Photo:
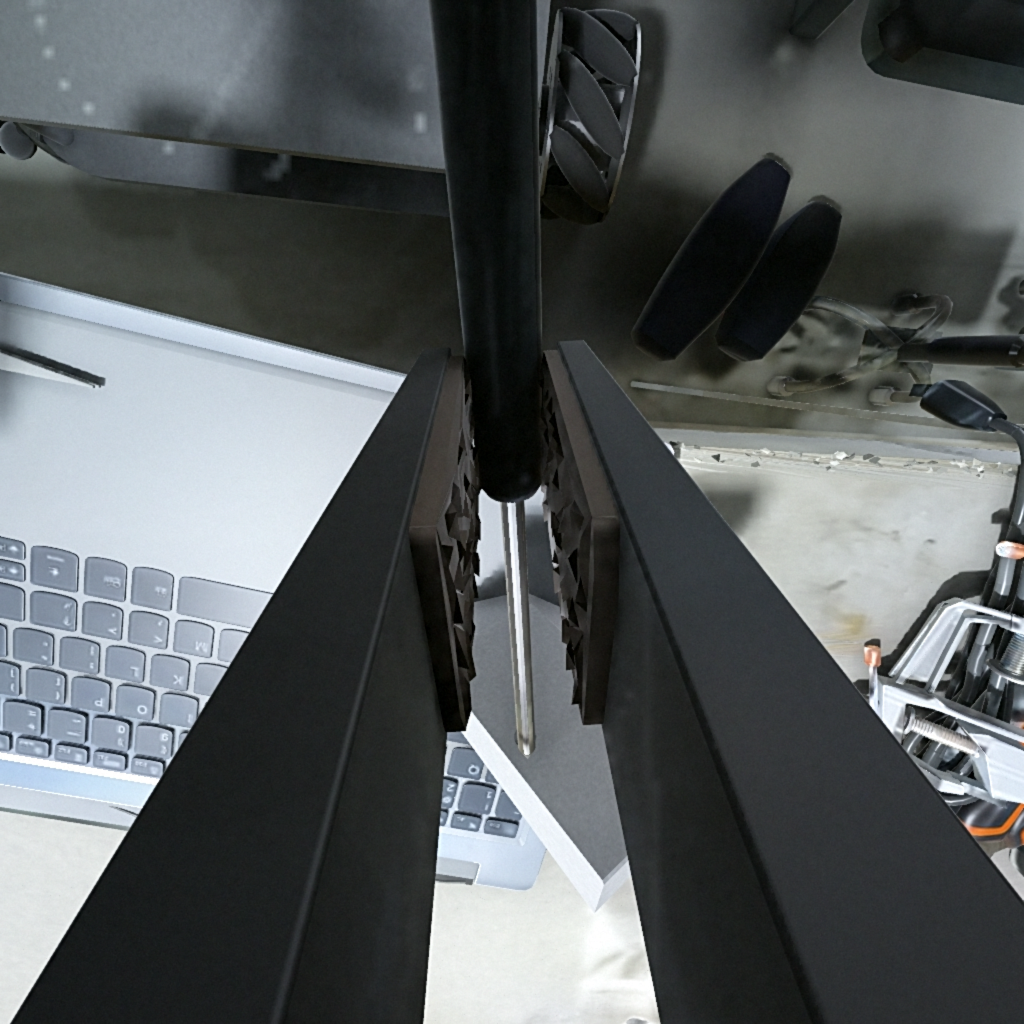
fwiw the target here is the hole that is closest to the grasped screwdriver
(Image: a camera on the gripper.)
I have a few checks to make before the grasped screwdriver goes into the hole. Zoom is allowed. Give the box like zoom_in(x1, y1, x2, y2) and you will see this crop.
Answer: zoom_in(430, 690, 620, 880)
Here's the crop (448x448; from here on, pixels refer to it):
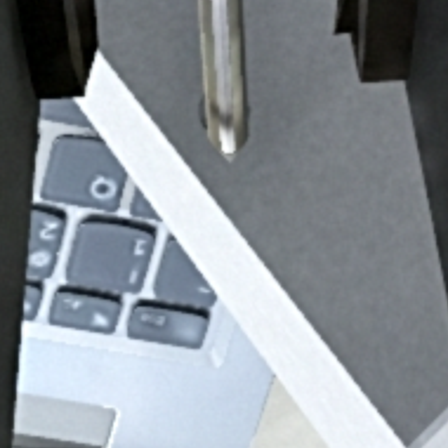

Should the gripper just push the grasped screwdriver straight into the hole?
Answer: No. Tilt the grasped screwdriver's rear end 5 degrees right and 5 degrees closer to the camera, pivoting on its leading end. Shift the grasped screwdriver 1.0 mm left and 7.8 mm farther from the camera. Then push it straight in.
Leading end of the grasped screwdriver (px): [230, 163]
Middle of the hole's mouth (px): [224, 113]
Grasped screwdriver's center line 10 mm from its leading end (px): [226, 99]
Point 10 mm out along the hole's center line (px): [228, 60]
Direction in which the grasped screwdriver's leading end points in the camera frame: [0.05, 0.86, 0.50]
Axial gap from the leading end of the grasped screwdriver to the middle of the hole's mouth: 4.1 mm
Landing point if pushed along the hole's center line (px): [228, 184]
